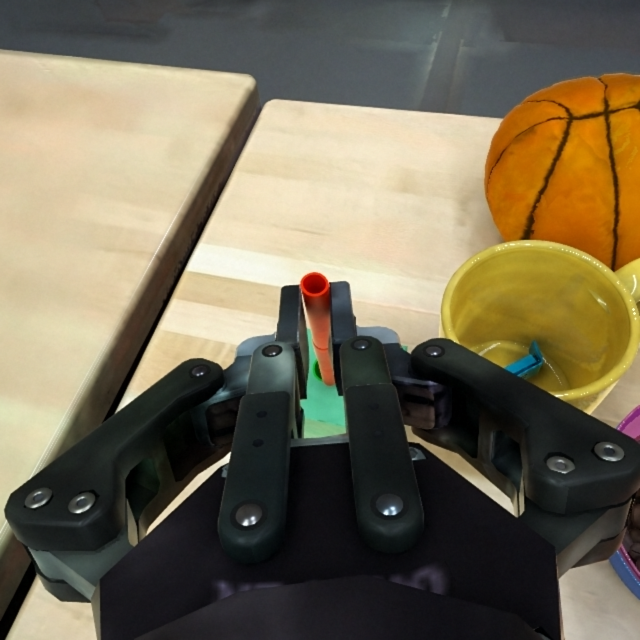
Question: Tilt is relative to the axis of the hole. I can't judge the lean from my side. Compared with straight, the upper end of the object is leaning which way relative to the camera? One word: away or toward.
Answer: toward
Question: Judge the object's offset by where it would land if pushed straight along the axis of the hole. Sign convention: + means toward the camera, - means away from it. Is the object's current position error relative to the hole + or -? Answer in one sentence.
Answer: The error is +.
